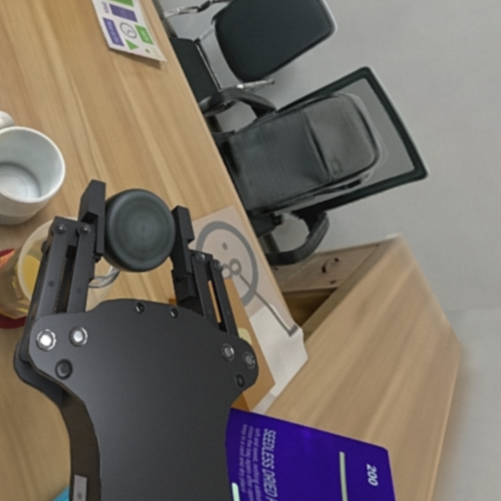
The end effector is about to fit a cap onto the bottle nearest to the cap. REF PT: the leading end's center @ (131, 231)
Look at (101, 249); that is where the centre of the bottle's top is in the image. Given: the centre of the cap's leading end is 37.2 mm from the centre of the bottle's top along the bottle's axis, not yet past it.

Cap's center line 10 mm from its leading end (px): (140, 229)
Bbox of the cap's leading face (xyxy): [93, 191, 164, 272]
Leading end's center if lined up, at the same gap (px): (134, 235)
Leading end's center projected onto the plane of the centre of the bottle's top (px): (98, 245)
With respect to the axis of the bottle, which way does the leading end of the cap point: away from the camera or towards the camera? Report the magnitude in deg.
8 degrees away
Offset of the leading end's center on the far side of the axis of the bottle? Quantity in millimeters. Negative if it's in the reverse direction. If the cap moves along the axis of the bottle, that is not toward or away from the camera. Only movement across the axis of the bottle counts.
-1
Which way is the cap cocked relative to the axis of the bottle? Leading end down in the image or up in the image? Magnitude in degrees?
6 degrees up
